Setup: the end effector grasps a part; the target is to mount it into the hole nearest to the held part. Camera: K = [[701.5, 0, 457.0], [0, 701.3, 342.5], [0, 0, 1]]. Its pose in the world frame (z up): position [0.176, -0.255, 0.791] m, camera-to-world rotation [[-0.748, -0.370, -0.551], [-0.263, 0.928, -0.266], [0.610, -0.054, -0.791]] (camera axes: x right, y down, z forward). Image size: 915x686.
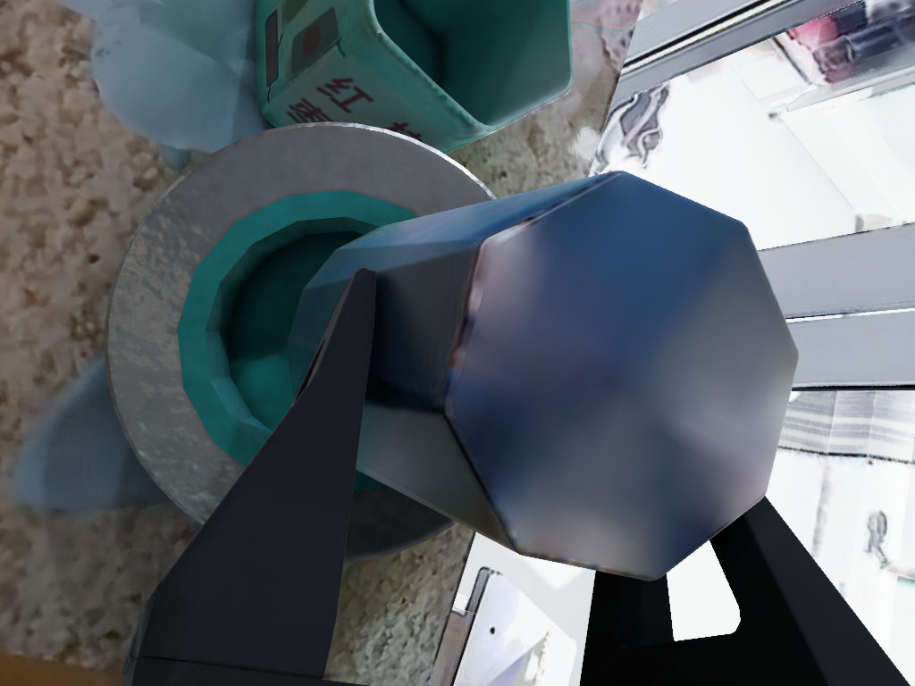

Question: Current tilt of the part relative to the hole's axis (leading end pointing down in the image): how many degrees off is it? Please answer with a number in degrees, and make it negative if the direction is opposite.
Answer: -1
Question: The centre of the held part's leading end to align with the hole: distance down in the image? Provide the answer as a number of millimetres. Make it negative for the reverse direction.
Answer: -3
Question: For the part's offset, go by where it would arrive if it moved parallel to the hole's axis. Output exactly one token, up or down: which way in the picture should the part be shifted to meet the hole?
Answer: up
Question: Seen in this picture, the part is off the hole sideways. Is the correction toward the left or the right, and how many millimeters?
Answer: Toward the left, 26 mm
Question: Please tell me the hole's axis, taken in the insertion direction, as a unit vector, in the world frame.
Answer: [-0.47, -0.24, -0.85]
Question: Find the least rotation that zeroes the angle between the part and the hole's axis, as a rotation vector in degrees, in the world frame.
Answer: [-4, 13, -1]
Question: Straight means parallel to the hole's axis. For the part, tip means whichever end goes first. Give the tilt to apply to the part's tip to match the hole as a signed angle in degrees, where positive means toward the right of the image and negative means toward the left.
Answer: +14°
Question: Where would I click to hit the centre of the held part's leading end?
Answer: (418, 352)
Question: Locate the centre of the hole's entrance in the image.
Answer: (335, 342)
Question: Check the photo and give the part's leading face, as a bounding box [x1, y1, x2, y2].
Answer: [288, 224, 533, 478]
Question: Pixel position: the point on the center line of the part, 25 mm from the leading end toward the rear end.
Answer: (444, 355)
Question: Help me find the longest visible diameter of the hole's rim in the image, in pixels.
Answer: 256
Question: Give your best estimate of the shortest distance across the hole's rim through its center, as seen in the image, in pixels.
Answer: 248
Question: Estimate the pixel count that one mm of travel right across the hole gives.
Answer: 3.2
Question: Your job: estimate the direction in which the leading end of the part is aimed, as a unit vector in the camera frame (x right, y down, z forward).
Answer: [-0.34, -0.02, 0.94]
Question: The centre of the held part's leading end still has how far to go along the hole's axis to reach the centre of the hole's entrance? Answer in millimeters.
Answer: Unclear from nearly end-on: probably 0 to 19 mm. A look from the side would help.
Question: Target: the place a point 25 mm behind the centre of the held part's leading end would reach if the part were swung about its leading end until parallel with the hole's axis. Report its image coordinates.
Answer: (422, 354)
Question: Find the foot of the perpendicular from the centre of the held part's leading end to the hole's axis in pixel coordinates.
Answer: (332, 342)
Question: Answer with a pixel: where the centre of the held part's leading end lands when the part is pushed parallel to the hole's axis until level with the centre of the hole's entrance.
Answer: (416, 351)
